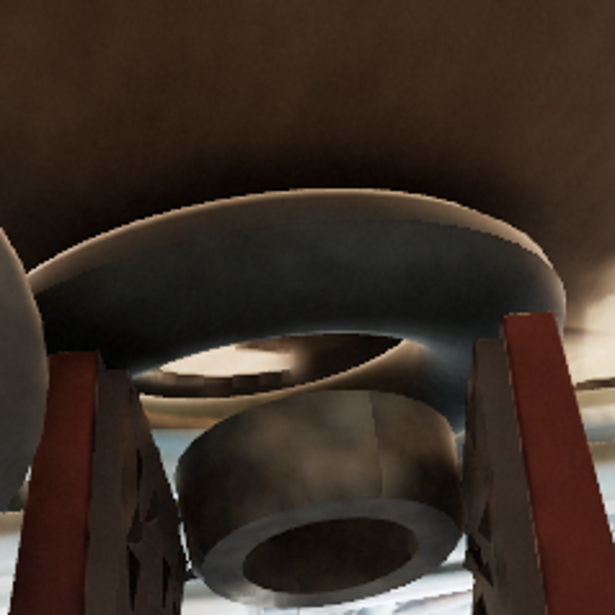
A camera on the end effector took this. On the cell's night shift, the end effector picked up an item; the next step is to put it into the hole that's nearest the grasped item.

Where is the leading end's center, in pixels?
(314, 464)

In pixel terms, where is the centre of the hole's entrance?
(270, 421)

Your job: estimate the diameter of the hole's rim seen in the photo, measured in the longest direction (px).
393

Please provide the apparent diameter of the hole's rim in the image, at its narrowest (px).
130

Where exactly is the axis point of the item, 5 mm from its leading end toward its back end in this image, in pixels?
(323, 520)

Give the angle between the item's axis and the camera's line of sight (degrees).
62.4

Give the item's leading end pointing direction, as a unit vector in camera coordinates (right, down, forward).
[-0.13, -0.86, 0.50]

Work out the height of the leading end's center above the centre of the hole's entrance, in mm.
5.1

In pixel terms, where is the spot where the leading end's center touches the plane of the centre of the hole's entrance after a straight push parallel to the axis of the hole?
(304, 406)

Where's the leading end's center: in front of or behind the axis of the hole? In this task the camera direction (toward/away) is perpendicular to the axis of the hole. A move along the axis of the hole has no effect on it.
In front

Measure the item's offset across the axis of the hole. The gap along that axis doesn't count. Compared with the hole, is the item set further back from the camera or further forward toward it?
Further forward

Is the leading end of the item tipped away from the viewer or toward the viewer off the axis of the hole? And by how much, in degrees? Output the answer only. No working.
10.8° away
